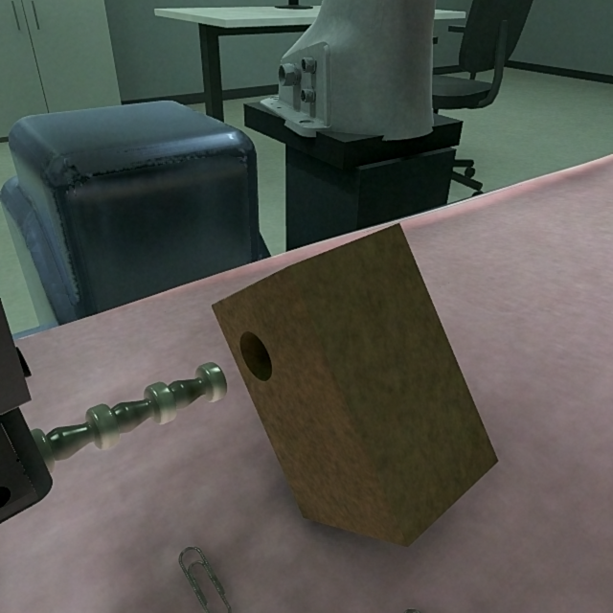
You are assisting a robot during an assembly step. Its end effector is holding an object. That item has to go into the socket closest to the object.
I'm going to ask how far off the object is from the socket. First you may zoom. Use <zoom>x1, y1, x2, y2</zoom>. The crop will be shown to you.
<zoom>50, 260, 310, 520</zoom>
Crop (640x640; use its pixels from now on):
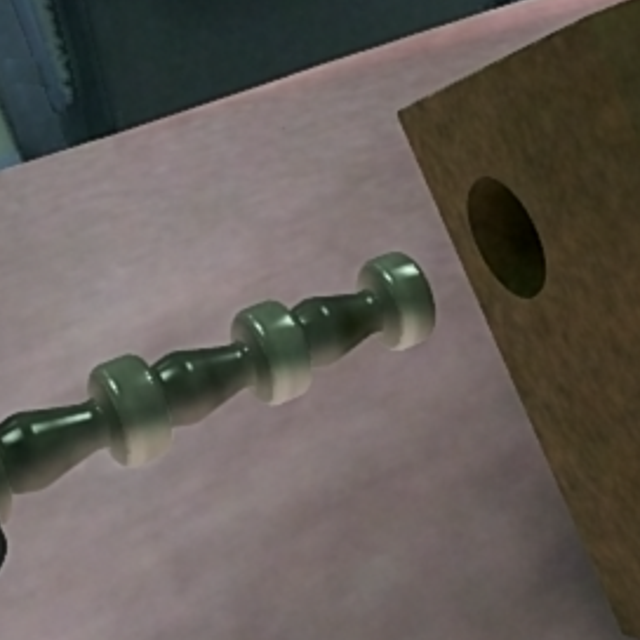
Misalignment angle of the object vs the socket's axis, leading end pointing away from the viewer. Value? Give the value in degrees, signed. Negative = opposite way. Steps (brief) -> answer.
If it were straight, the object would be seen about 68° from end-on
It's seen about 65° from end-on
Its back end leans 68 - 65 = 3° toward the viewer, so its leading end points away from the viewer
Final answer: 3
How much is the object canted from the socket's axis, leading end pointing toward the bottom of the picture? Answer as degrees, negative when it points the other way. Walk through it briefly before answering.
Leading end at [414, 293]
30 mm back along its center line: [177, 388]
If it were straight, that would be at [182, 409]
The difference has a component of 20.7 px toward the top of the picture
At about 9.18 px/mm, that's 20.7 / 9.18 = 2.3 mm
Its back end leans asin(2.3 / 30) = 4° that way, so its leading end points toward the bottom of the picture
Final answer: 4
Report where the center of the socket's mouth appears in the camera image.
[505, 238]
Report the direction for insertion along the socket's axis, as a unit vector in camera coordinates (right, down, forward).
[0.75, -0.35, 0.56]
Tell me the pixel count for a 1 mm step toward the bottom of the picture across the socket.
7.6
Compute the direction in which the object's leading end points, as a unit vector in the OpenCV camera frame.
[0.75, -0.26, 0.60]
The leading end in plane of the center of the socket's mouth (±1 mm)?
no
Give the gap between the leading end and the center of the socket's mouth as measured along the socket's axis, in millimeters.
15.7 mm
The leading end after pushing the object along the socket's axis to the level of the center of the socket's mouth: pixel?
[516, 242]
